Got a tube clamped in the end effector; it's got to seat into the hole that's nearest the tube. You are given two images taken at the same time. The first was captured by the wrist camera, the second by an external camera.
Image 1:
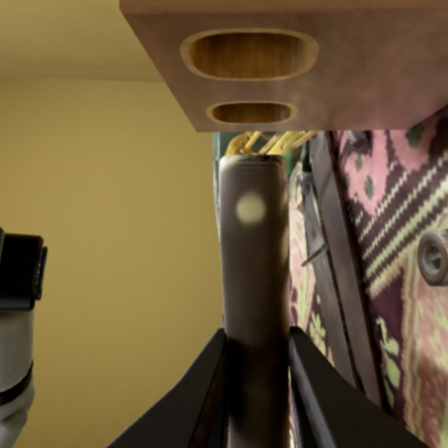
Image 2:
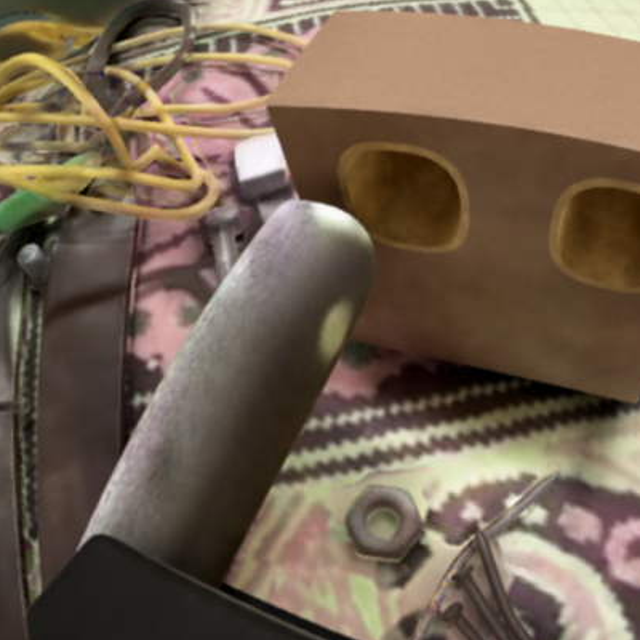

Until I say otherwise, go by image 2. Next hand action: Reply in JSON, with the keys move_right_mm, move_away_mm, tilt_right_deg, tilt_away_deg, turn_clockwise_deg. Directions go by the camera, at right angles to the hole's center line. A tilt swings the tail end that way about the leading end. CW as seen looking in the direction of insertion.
{"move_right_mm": 7.3, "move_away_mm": -3.4, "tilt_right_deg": 6, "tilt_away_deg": -3, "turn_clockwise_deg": 0}
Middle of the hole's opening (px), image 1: [252, 114]
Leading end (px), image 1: [252, 155]
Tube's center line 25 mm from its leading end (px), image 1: [255, 244]
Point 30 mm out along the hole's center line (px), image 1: [253, 230]
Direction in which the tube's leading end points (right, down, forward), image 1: [-0.02, -1.00, -0.08]
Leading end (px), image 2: [331, 240]
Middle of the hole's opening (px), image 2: [403, 201]
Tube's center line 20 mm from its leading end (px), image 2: [264, 353]
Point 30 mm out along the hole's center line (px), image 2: [334, 374]
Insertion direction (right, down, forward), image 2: [0.29, -0.90, 0.34]
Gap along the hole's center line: 9 mm
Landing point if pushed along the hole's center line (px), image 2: [353, 195]
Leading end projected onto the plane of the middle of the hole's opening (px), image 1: [252, 122]
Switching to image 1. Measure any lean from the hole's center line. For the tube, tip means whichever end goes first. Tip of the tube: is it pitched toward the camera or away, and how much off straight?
Toward, 7°
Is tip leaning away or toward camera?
toward
